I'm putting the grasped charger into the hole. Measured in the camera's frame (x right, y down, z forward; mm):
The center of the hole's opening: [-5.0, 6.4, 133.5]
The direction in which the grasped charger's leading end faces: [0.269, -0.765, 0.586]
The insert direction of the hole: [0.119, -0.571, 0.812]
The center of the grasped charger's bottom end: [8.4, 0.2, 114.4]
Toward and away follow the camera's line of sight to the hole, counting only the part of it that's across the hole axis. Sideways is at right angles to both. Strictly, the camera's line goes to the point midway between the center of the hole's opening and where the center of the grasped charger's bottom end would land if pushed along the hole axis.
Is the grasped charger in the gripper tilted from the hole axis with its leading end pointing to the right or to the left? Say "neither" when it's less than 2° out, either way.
right

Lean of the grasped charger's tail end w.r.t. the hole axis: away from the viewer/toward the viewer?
away

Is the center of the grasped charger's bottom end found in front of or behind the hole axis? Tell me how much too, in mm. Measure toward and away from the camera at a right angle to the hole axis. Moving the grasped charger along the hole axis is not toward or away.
in front, 18 mm

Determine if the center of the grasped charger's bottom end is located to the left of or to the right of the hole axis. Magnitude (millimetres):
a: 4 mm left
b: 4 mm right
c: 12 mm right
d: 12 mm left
c
